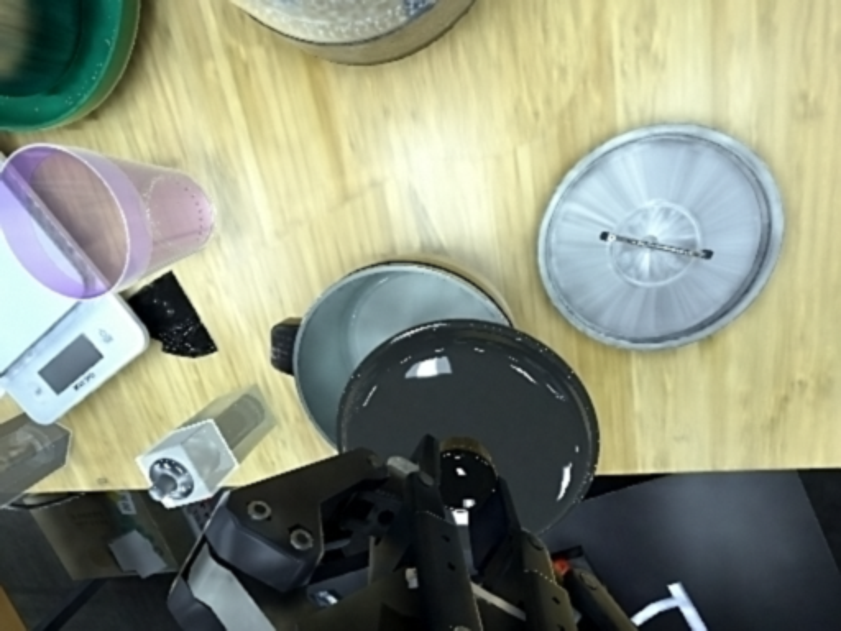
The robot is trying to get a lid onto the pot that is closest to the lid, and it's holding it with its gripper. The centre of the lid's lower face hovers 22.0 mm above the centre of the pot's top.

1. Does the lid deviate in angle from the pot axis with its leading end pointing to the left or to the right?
left
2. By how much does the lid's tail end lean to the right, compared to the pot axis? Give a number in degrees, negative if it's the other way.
3
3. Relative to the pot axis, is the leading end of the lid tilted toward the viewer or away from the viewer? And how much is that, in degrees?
away, 3°
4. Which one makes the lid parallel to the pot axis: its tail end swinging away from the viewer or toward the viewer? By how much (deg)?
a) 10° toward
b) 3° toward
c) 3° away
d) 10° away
c
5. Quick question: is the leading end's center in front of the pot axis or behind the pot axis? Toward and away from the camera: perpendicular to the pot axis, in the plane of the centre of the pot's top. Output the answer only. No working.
behind
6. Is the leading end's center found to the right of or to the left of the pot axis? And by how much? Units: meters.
right, 0.036 m
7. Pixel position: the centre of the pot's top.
[404, 383]
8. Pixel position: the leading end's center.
[462, 443]
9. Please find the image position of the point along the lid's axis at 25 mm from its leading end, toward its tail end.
[460, 477]
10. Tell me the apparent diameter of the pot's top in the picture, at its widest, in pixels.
241 px
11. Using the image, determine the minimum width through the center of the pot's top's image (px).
211 px
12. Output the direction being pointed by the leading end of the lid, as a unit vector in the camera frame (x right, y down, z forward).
[0.13, -0.27, 0.95]
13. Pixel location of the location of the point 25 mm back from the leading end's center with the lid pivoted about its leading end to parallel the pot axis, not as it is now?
[456, 478]
